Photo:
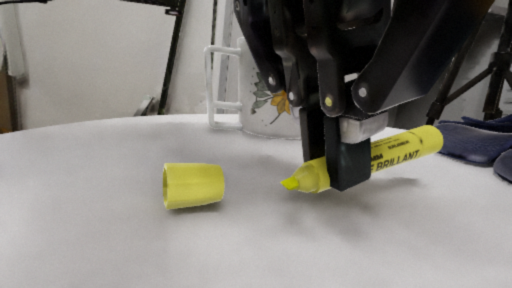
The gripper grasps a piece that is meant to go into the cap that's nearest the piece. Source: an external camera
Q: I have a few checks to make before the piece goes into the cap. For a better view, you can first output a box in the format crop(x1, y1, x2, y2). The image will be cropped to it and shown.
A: crop(170, 130, 320, 280)
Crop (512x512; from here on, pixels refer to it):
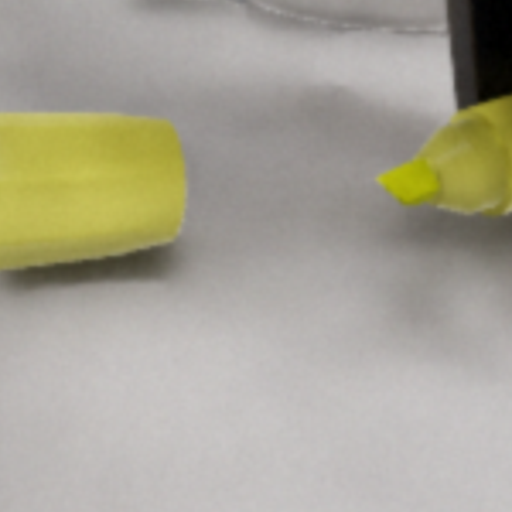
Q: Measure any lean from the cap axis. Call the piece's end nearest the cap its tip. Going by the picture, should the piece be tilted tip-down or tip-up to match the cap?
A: tip-up
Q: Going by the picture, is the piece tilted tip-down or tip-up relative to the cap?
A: tip-down
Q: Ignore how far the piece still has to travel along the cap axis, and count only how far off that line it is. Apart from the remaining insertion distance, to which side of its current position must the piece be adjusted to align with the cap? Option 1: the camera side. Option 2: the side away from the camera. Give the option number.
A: 2
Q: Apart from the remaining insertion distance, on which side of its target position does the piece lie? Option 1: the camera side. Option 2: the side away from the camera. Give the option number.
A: 1
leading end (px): x=383, y=189
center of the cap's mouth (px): x=167, y=179
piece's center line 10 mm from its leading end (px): x=442, y=170
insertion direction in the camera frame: [-0.91, 0.01, -0.41]
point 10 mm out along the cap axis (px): x=238, y=175
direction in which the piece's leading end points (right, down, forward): [-0.88, 0.21, -0.42]
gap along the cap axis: 29.1 mm
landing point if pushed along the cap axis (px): x=182, y=204
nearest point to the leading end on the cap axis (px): x=361, y=167
